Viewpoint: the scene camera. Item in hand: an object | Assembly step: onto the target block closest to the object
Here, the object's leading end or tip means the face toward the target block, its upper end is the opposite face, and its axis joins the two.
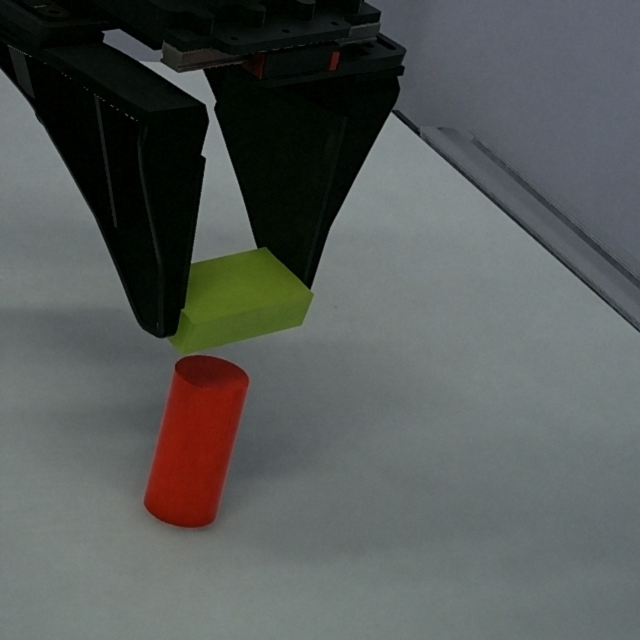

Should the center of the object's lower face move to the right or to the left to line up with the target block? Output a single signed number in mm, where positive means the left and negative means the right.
-2.0

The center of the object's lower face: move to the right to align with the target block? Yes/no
Yes
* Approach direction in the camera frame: [-0.23, 0.89, 0.40]

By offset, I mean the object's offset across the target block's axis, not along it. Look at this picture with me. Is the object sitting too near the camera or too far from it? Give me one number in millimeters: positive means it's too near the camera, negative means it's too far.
-1.4 mm

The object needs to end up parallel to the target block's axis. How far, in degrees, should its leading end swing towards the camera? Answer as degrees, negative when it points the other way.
11

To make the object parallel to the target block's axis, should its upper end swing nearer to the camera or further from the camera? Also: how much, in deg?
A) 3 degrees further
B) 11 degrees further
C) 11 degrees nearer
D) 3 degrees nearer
B
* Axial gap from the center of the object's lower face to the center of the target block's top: 19.2 mm

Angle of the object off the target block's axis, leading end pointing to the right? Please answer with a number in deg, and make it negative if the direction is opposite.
-6

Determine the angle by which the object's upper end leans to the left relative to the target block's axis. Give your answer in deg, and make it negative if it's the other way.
-6
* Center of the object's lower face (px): [219, 315]
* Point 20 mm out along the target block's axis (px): [225, 316]
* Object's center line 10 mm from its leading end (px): [228, 291]
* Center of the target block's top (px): [212, 372]
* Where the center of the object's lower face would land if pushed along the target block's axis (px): [206, 369]
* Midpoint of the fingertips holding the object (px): [206, 296]
